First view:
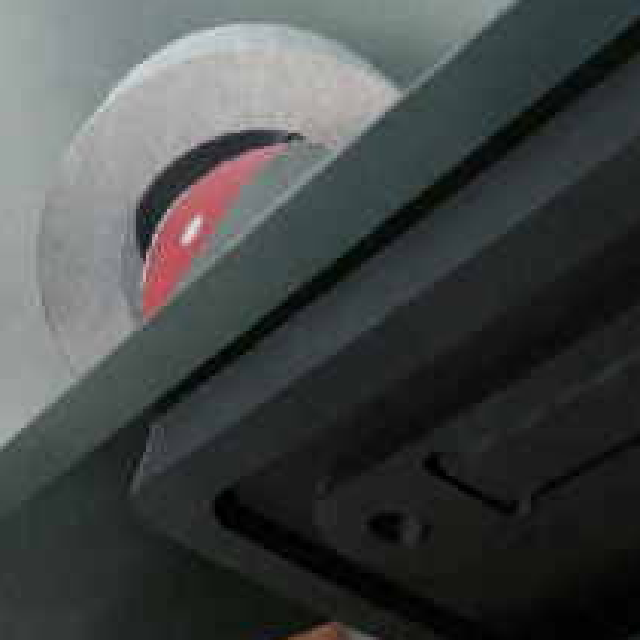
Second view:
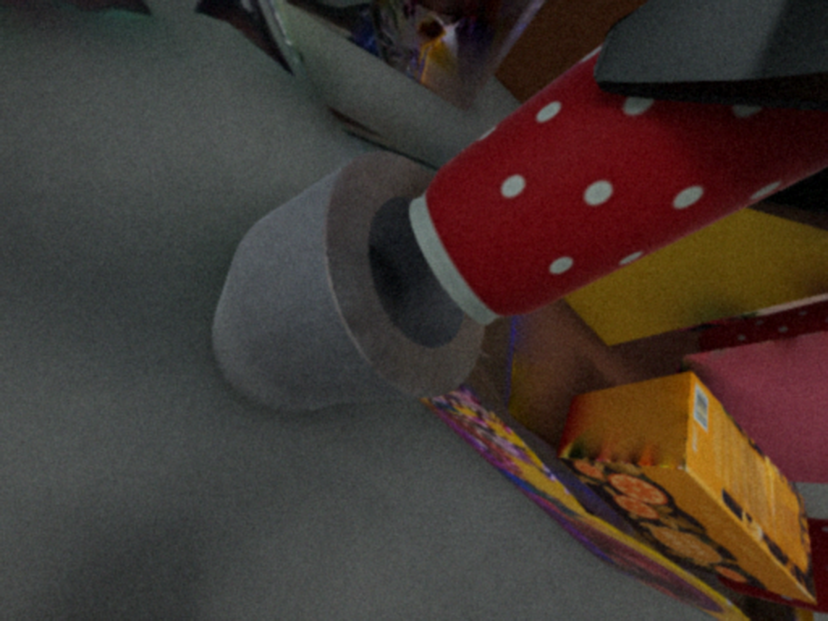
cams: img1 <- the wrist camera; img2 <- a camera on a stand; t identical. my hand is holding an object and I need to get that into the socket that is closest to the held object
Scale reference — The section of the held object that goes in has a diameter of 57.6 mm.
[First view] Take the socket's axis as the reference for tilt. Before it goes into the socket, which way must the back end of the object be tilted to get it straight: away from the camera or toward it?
The back end must be tilted 6° away from the camera.
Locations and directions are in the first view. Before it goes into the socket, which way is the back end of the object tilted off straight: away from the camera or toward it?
The back end is tilted 6° toward the camera.
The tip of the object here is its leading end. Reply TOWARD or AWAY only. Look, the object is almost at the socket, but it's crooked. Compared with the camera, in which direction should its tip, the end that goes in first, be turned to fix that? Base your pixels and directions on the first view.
TOWARD
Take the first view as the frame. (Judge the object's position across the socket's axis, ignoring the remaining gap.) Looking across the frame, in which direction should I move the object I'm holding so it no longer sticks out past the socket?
To the left.
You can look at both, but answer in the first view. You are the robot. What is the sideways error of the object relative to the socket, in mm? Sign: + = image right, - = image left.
+1.0 mm
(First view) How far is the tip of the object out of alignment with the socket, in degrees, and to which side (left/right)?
17 degrees, left
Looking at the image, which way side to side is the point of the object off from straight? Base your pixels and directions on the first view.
Left
